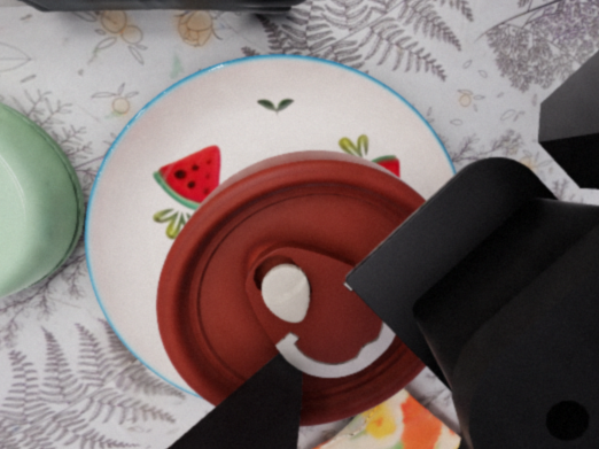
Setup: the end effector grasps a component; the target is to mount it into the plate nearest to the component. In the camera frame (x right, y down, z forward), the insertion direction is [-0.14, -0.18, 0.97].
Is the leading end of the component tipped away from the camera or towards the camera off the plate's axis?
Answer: Towards

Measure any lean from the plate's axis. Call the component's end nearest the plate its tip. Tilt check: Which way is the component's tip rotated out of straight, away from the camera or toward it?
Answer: The tip is rotated 3.7° toward the camera.

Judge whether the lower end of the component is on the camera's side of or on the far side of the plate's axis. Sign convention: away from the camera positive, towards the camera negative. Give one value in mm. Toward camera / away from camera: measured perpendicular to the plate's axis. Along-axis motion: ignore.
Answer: 1

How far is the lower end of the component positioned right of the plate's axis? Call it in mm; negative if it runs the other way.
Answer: 9

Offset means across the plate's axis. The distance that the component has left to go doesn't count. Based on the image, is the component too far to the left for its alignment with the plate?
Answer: No
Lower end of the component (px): (316, 282)
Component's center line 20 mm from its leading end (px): (321, 312)
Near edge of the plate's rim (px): (277, 59)
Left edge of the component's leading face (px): (175, 300)
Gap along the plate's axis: 31 mm
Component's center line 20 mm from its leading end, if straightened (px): (320, 309)
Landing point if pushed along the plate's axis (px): (311, 254)
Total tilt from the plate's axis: 3.8 deg
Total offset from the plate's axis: 9 mm
